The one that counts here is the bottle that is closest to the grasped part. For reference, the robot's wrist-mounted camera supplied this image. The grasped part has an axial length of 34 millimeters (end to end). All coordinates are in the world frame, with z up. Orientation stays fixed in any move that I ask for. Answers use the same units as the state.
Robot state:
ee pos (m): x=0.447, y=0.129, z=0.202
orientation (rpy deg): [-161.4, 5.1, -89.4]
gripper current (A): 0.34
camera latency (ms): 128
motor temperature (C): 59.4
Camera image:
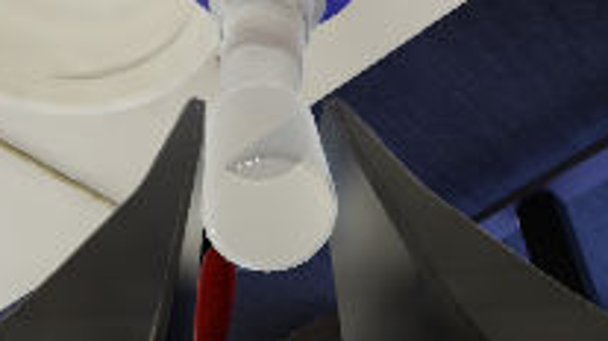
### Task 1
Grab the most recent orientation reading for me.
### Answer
[-161.4, 5.1, -89.4]
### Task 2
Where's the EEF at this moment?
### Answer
x=0.447, y=0.129, z=0.202
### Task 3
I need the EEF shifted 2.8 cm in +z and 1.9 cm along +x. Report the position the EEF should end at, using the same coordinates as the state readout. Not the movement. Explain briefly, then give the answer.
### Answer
Now at x=0.447, y=0.129, z=0.202
Move by x=0.019, y=0.000, z=0.028
x: 0.447 + 0.019 = 0.466
y: 0.129 + 0.000 = 0.129
z: 0.202 + 0.028 = 0.230
Answer: x=0.466, y=0.129, z=0.230
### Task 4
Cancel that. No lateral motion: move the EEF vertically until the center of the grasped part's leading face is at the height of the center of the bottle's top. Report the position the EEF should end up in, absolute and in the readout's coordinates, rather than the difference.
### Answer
x=0.447, y=0.129, z=0.196
